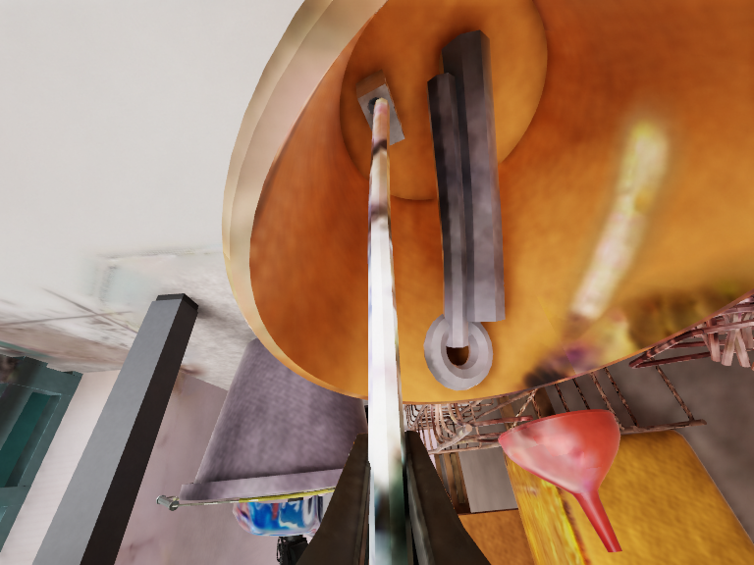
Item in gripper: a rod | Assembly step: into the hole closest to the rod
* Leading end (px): [381, 106]
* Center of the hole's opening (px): [375, 106]
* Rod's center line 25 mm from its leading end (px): [382, 125]
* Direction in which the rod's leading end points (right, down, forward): [0.00, -0.85, 0.53]
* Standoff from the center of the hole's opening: 0.0013 m
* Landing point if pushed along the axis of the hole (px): [381, 105]
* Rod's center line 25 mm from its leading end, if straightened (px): [385, 124]
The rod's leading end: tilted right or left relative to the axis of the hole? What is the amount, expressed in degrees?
5 degrees right
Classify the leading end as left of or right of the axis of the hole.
Right
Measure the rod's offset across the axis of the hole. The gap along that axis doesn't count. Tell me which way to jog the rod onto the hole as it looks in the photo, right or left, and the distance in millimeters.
Left, 3.9 millimeters
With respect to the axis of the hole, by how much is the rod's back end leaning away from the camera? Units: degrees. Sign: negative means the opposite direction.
1
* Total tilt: 5 degrees
